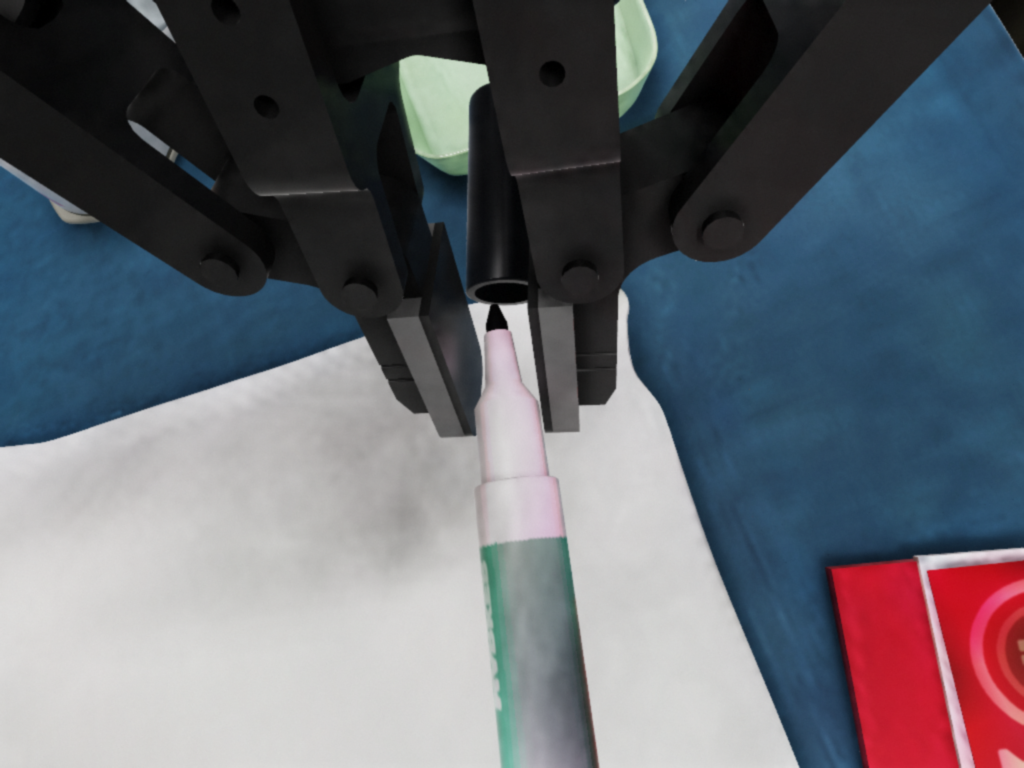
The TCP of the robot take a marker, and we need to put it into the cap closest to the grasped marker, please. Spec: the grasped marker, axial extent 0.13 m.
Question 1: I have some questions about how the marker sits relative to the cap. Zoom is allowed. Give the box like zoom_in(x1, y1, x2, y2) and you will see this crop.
zoom_in(400, 190, 650, 440)
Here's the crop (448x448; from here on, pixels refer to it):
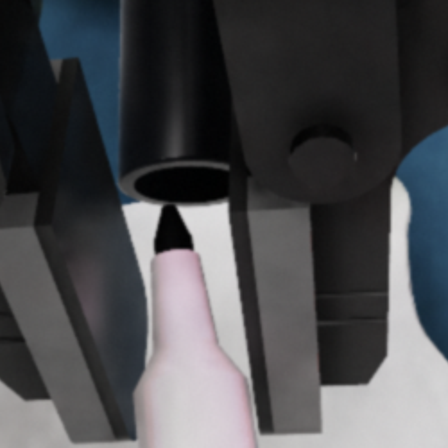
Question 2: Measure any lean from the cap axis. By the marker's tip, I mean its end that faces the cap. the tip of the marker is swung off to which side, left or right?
left
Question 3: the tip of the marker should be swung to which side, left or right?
right
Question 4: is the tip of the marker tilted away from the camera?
yes
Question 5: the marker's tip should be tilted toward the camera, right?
yes
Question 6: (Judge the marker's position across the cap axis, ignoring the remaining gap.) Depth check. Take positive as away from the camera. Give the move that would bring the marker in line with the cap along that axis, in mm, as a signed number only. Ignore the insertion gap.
+6
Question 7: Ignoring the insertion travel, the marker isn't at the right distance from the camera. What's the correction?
Move it farther from the camera.
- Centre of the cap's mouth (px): (189, 185)
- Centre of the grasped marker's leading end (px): (169, 207)
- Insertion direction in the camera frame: [-0.02, -0.98, 0.20]
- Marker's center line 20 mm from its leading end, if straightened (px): (171, 394)
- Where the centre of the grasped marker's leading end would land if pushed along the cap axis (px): (168, 166)
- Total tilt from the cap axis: 9°
